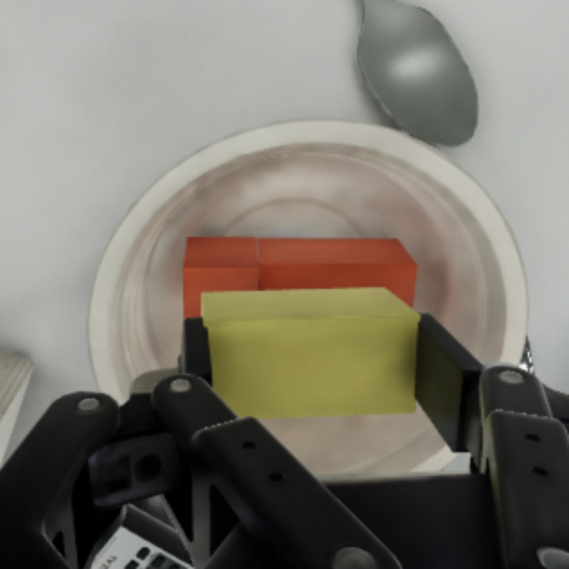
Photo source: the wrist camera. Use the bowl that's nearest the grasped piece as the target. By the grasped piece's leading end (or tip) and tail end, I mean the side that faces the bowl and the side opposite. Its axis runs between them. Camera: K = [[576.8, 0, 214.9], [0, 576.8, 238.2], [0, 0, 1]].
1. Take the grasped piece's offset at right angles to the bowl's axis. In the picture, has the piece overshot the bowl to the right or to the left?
It has overshot to the left.

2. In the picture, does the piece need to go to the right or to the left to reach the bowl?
It needs to go to the right.

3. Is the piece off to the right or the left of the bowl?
It's off to the left.

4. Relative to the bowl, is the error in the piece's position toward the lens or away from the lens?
Toward the lens

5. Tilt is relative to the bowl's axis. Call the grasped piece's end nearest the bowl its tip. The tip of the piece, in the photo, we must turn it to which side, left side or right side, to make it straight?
right

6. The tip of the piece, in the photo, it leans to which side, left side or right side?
left

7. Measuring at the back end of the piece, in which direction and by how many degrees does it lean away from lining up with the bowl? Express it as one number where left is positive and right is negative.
-4.9°

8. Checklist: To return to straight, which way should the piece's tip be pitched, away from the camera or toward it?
The tip should be pitched 6.0° toward the camera.

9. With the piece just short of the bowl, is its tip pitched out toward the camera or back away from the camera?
Back away from the camera
